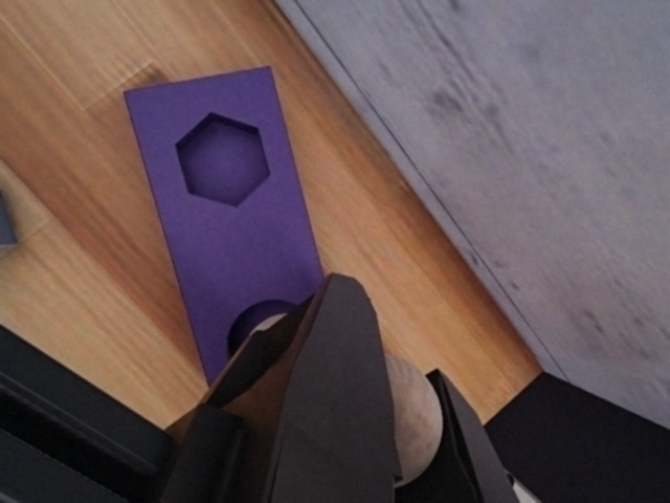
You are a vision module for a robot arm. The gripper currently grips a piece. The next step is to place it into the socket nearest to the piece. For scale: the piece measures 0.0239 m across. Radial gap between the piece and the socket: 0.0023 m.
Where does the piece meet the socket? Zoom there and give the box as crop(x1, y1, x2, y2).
crop(160, 173, 490, 503)
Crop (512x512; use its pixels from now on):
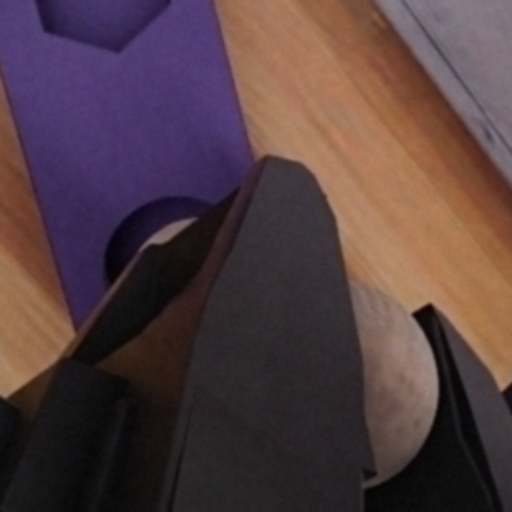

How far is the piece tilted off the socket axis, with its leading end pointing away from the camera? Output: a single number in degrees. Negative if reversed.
1

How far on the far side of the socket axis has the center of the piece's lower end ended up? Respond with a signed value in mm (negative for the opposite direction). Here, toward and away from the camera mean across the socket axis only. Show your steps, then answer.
Leading end at [193, 287], socket at [176, 266]
Gap along the axis ≈ 18.1 mm
Pushed straight in, it lands at [183, 260]
Its miss has a component of 3.6 px towards the camera
Scale that way ≈ 4.87 px/mm
Offset = 3.6 / 4.87 = 0.7 mm
Final answer: -0.7

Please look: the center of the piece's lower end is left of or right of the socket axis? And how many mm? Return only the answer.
1.8 mm right

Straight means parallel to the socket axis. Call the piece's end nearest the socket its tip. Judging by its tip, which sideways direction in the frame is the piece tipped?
Left

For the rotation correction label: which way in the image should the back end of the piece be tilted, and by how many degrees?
Left, 12°
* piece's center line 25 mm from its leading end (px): [247, 321]
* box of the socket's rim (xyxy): [102, 196, 246, 336]
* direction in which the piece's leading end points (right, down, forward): [-0.41, 0.04, 0.91]
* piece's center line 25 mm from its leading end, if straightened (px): [212, 341]
